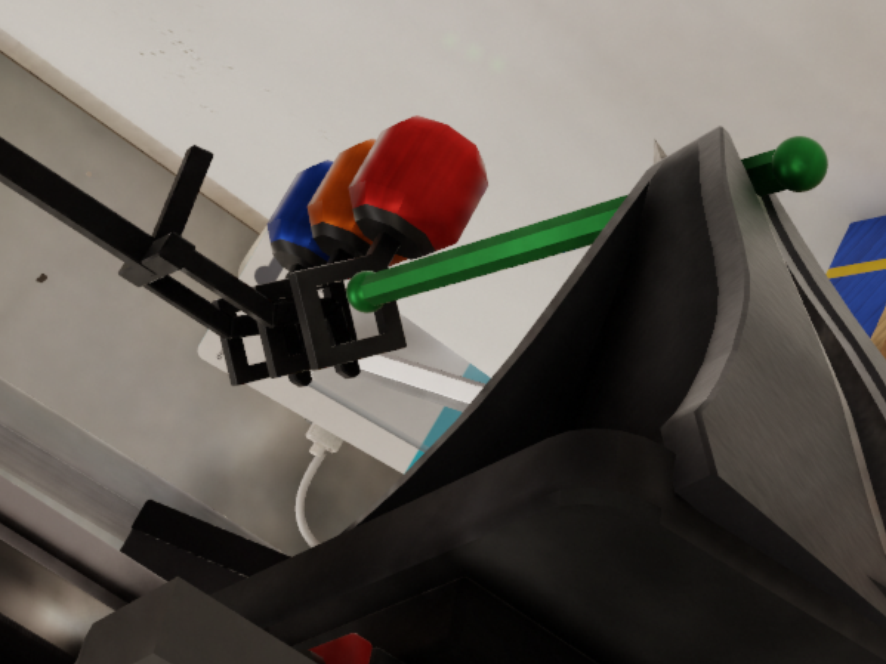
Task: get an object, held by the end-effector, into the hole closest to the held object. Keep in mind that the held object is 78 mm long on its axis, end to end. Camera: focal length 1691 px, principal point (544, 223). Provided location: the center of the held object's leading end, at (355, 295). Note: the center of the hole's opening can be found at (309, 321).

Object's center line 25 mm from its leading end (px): (475, 259)
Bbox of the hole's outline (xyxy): [275, 287, 341, 356]
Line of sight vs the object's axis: 36°
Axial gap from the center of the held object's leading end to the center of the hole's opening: 32 mm
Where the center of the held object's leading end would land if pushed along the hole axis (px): (274, 318)
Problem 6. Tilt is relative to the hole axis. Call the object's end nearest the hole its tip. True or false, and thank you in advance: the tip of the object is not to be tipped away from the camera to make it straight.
False
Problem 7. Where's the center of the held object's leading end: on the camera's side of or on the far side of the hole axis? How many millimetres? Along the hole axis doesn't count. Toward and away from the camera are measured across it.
5 mm to the camera's side
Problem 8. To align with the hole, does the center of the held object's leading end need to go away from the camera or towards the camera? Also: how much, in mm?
5 mm away
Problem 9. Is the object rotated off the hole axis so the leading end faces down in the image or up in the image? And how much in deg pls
0°
